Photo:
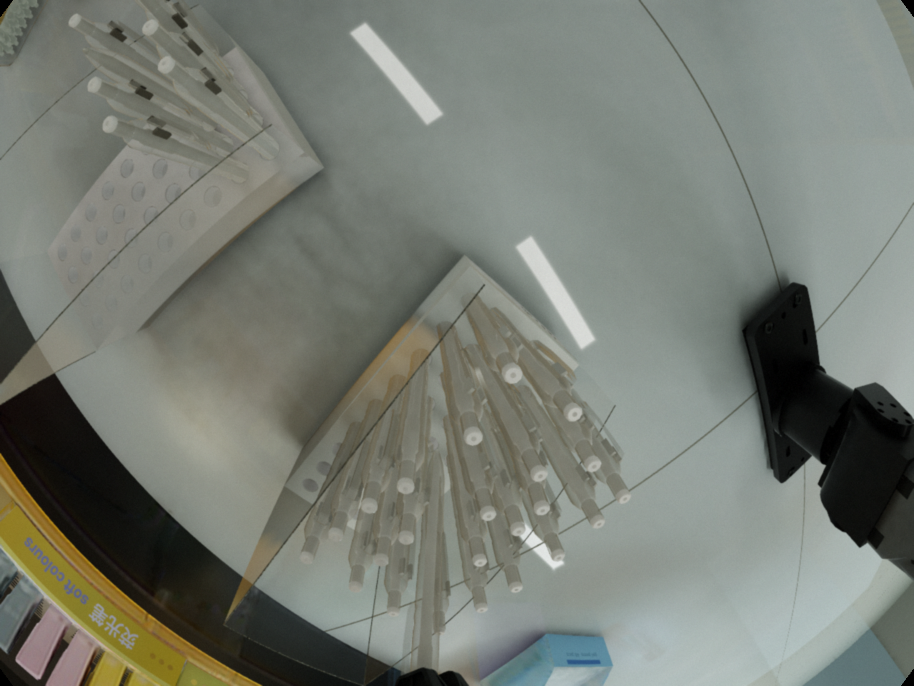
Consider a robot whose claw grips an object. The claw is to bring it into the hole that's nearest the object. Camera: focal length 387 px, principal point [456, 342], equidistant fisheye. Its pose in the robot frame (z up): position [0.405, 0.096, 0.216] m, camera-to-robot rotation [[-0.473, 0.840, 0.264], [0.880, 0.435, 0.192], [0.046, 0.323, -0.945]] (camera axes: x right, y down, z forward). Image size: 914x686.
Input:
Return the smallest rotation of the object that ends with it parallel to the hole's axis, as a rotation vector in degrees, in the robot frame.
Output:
[2, -10, 0]
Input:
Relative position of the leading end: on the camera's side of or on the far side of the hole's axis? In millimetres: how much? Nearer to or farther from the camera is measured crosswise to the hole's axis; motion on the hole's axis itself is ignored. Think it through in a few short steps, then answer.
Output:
Leading end at [436, 449], hole at [429, 444]
Gap along the axis ≈ 11.0 mm
Pushed straight in, it lands at [436, 437]
Its miss has a component of 6.8 px towards the camera
Scale that way ≈ 1.56 px/mm
Offset = 6.8 / 1.56 = 4.4 mm
So: 4.4 mm to the camera's side
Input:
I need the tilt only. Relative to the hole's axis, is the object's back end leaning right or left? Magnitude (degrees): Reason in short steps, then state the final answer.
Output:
Leading end at [436, 449]
50 mm back along its center line: [431, 531]
If it were straight, that would be at [437, 519]
The difference has a component of 5.6 px left
At about 2.48 px/mm, that's 5.6 / 2.48 = 2.3 mm
Its back end leans asin(2.3 / 50) = 3° that way, so its leading end points right
So: 3 degrees left
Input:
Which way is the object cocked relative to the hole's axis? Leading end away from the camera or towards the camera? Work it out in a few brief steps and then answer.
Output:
If it were straight, the object would be seen about 35° from end-on
It's seen about 44° from end-on
Its back end leans 44 - 35 = 9° away from the camera, so its leading end points towards the camera
So: Towards
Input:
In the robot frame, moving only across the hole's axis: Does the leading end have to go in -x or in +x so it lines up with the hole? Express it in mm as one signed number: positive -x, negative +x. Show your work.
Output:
Move right ≈ -4.1 mm, along [-0.44, 0.90, 0.00]
Move away from the camera ≈ 4.4 mm, along [0.90, 0.44, 0.00]
x: -4.1 × -0.44 + 4.4 × 0.9 = 5.8 mm
So: -5.8
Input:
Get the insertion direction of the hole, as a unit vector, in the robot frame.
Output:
[0.00, 0.00, -1.00]
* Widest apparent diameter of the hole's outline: 18 px
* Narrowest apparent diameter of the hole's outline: 15 px
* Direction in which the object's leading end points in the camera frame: [0.01, -0.47, 0.88]
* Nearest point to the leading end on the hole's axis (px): [428, 456]
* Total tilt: 10 degrees
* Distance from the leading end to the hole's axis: 6.0 mm
